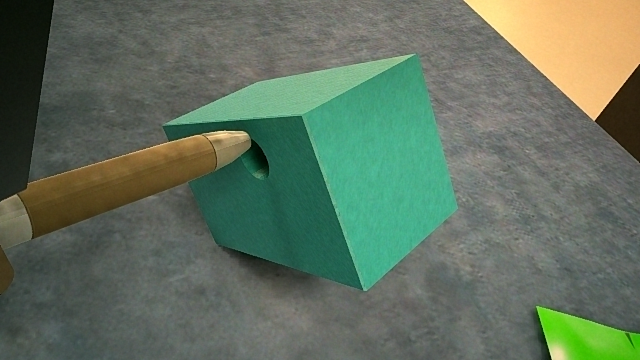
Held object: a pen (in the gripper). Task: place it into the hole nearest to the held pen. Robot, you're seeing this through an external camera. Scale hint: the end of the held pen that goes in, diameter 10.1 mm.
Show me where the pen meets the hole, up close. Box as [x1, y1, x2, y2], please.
[110, 20, 300, 210]
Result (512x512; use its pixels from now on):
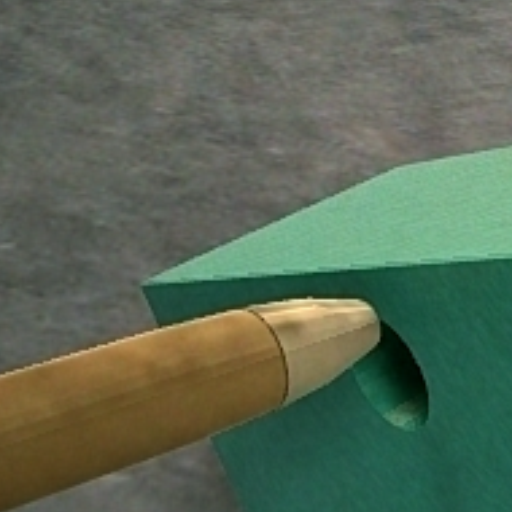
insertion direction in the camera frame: [0.70, -0.46, 0.55]
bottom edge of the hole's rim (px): (417, 429)
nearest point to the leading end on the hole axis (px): (362, 385)
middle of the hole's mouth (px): (386, 372)
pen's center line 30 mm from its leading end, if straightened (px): (90, 468)
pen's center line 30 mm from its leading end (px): (88, 415)
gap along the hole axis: 3.1 mm
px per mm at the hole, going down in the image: 9.7
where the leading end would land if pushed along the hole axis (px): (392, 310)
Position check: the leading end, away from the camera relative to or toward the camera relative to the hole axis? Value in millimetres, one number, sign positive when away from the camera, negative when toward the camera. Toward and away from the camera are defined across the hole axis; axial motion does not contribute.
-7.3
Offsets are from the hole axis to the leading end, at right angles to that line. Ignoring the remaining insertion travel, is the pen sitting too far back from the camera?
No.
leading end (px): (367, 323)
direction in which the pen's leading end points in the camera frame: [0.65, -0.31, 0.69]
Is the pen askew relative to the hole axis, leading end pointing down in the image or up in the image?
down
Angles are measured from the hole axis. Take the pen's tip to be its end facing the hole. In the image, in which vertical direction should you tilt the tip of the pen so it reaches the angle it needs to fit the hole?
Up
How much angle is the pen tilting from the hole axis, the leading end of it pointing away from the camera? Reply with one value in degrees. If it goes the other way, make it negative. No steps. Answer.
9
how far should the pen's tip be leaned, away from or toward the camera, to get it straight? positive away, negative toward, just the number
-9°
